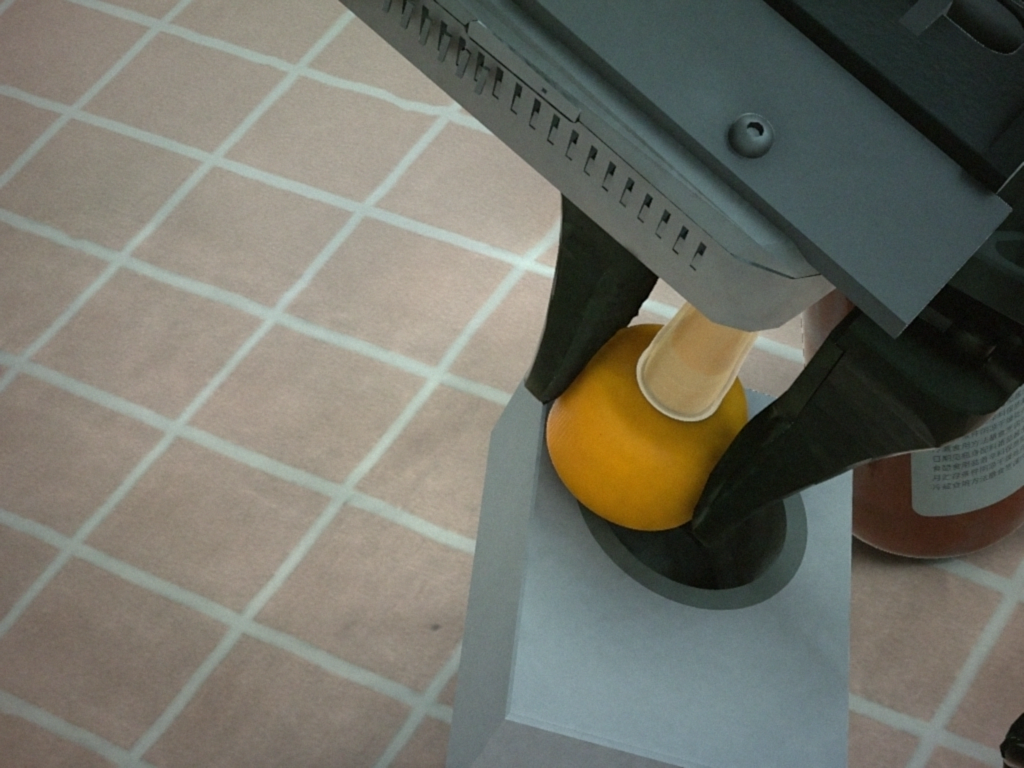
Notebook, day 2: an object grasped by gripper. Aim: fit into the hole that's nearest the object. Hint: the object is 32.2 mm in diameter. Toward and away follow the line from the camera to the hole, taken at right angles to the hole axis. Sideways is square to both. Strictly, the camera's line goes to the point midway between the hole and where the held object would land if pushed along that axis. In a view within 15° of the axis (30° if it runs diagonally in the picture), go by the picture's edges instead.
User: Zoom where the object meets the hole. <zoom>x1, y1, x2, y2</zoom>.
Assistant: <zoom>330, 158, 940, 768</zoom>
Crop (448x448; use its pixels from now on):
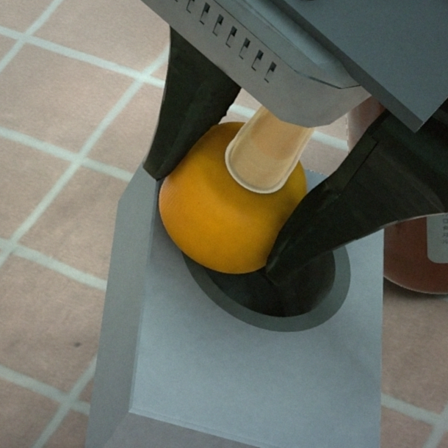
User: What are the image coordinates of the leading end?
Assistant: (220,216)
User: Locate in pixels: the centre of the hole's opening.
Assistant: (265,251)
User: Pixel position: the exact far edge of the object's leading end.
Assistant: (249,176)
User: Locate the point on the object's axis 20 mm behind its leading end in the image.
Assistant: (253,171)
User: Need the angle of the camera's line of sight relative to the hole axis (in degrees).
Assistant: 41
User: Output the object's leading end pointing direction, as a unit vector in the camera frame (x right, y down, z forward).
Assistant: [-0.35, 0.55, 0.76]
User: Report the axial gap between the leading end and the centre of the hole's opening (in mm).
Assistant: 1.0
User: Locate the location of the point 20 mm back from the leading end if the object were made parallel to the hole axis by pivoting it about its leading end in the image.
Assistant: (252,169)
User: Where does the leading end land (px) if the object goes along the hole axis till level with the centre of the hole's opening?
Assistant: (218,218)
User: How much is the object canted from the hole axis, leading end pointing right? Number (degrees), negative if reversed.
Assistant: -1
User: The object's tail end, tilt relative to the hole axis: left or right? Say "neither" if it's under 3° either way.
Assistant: neither
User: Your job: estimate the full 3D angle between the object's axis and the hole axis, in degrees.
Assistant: 1
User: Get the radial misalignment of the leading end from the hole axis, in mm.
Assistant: 13.6
